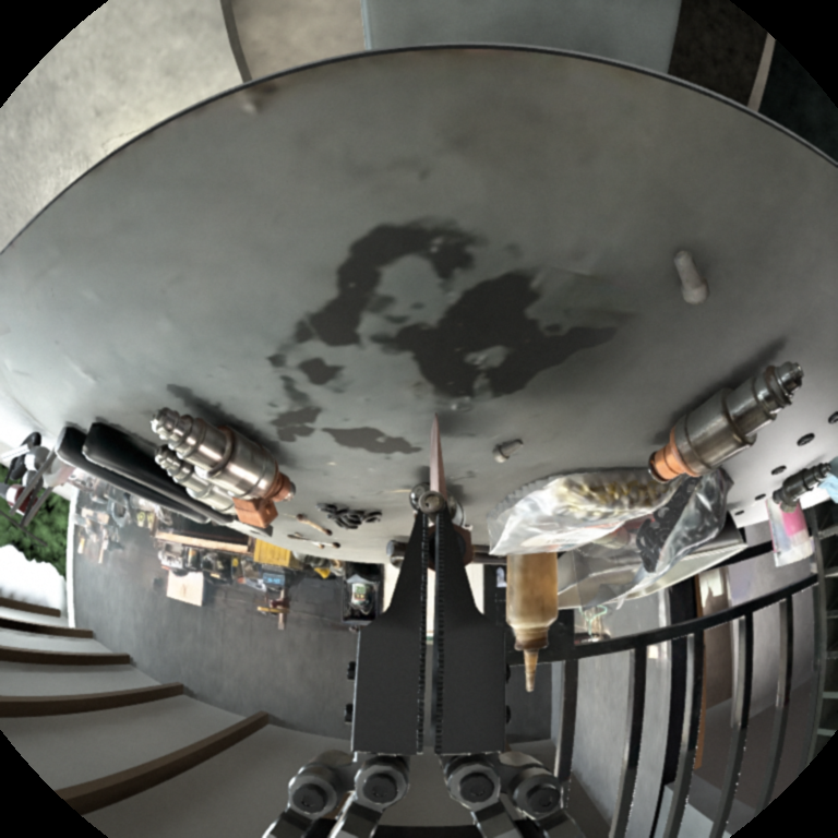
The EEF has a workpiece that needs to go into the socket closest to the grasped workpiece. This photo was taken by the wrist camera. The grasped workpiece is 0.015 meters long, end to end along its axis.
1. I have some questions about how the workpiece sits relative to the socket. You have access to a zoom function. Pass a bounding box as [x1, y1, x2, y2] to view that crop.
[370, 450, 500, 580]
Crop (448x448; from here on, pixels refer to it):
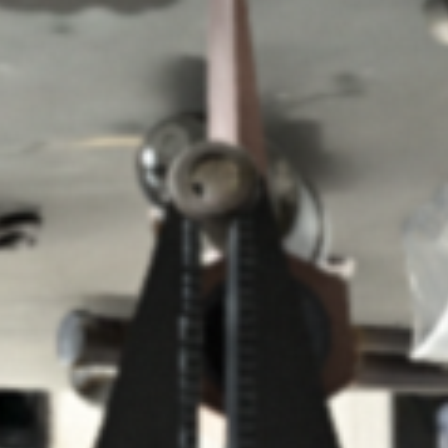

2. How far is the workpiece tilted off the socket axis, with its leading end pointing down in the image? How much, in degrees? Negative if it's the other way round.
4

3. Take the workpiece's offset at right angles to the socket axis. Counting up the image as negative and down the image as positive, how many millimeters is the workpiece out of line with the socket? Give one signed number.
-7.9 mm

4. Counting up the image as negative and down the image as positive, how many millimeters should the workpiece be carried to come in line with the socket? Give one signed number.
+7.9 mm

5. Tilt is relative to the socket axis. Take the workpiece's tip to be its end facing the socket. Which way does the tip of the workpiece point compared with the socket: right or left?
Right

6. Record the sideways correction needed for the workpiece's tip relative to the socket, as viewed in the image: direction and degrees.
Left, 12°

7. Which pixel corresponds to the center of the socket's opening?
(262, 335)

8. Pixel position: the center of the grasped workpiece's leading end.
(230, 237)

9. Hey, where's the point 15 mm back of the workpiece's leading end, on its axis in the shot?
(213, 177)

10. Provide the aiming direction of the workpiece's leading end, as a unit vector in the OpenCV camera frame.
[0.12, 0.53, 0.84]

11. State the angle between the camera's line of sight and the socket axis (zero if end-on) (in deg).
12°

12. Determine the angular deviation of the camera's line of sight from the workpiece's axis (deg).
17°

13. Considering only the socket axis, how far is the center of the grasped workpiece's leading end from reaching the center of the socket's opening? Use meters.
Hard to tell from nearly end-on: about 0.0000 to 0.0040 m. A side view would help.

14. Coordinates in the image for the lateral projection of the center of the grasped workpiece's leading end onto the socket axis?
(264, 333)

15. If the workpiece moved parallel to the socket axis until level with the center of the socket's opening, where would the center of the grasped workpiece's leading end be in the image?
(228, 240)
